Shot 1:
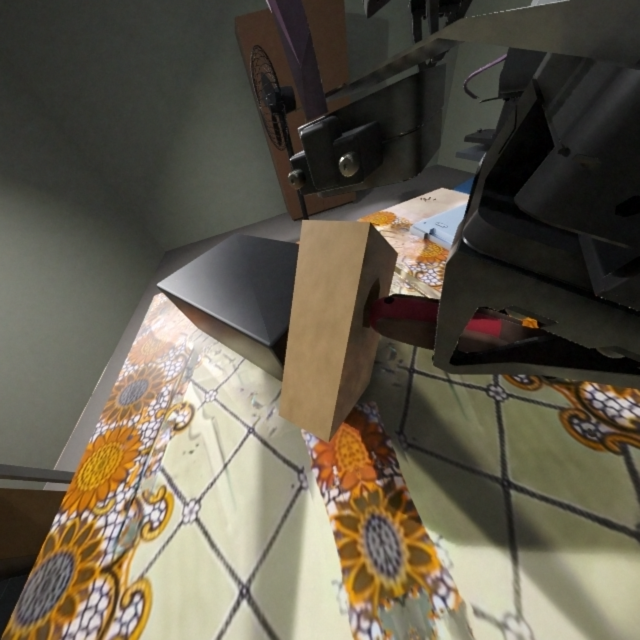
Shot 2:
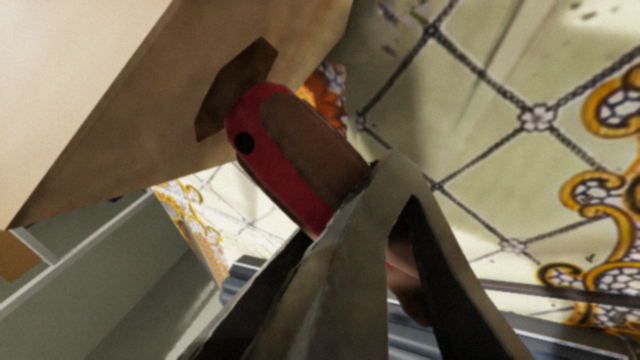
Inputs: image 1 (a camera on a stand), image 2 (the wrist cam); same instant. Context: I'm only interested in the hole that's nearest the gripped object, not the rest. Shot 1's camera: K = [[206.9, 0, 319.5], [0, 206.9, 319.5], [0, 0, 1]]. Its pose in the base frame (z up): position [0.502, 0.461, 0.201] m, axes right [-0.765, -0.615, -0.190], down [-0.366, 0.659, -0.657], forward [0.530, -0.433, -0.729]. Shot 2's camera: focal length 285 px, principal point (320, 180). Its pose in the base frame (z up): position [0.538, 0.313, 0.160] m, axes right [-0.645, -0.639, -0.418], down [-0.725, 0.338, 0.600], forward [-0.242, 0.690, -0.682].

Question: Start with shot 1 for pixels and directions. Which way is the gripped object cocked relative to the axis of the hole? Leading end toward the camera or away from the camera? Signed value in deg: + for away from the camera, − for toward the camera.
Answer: 6
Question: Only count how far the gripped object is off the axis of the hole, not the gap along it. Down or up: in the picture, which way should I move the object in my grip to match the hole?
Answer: up
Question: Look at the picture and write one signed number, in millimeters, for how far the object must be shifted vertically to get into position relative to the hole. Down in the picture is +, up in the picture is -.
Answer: -5 mm
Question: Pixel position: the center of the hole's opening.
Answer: (371, 304)
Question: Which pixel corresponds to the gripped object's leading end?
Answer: (373, 313)
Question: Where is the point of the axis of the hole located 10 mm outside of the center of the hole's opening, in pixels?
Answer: (387, 308)
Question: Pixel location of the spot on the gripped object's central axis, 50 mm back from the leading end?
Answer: (463, 331)
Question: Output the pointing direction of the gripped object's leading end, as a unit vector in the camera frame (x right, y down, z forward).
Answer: [-0.82, -0.21, 0.53]
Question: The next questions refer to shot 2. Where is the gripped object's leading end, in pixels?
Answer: (245, 101)
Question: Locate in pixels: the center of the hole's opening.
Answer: (236, 92)
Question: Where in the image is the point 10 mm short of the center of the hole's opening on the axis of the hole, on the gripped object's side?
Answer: (264, 116)
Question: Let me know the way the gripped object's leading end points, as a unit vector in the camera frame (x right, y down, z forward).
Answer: [-0.69, -0.72, -0.08]
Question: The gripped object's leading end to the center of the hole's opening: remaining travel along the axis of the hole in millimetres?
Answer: 2 mm
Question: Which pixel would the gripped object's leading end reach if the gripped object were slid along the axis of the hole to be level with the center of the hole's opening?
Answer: (240, 96)
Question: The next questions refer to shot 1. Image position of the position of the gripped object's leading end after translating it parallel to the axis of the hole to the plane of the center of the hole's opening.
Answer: (370, 312)
